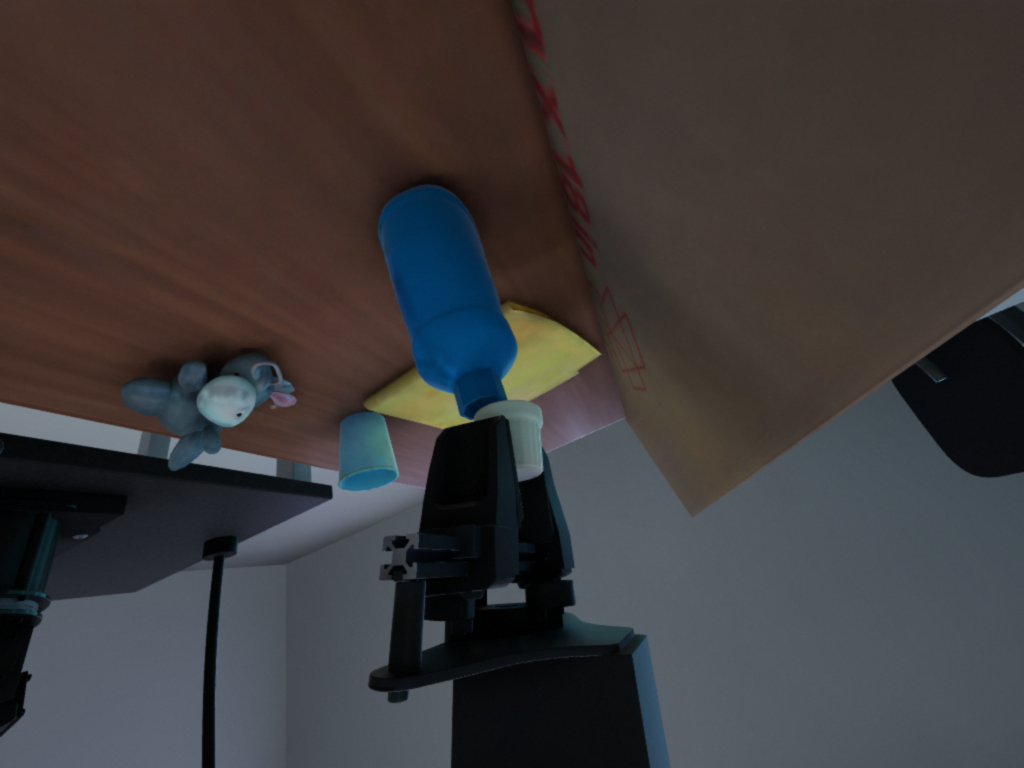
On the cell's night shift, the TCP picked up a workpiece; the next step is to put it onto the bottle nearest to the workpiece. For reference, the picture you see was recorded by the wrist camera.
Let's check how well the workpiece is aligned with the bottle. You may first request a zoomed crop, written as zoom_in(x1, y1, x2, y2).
zoom_in(420, 320, 550, 450)
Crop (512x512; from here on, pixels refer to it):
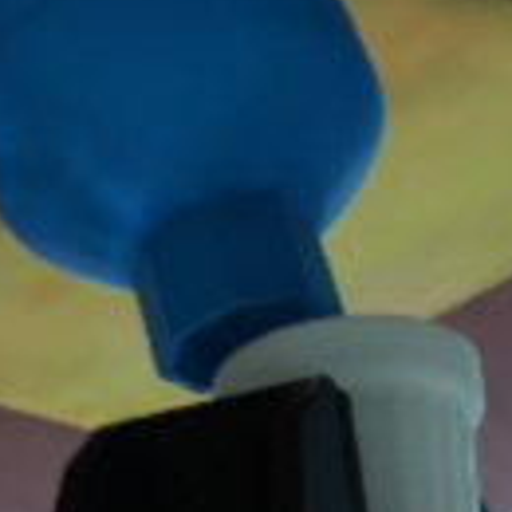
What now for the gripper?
Tilt the workpiece's rear end 11 deg right, pivoting on its leading end. Move the workpiece 0.008 m left and 0.008 m away from the camera. Then slide it straight on.
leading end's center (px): (345, 370)
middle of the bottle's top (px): (251, 345)
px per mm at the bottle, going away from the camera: 4.3
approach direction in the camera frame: [-0.30, -0.82, 0.48]
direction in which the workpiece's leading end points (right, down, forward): [-0.11, -0.87, 0.49]
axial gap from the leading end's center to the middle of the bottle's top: 0.010 m
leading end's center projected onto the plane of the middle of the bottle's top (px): (315, 285)
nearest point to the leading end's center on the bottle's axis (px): (277, 428)
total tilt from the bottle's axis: 11 deg
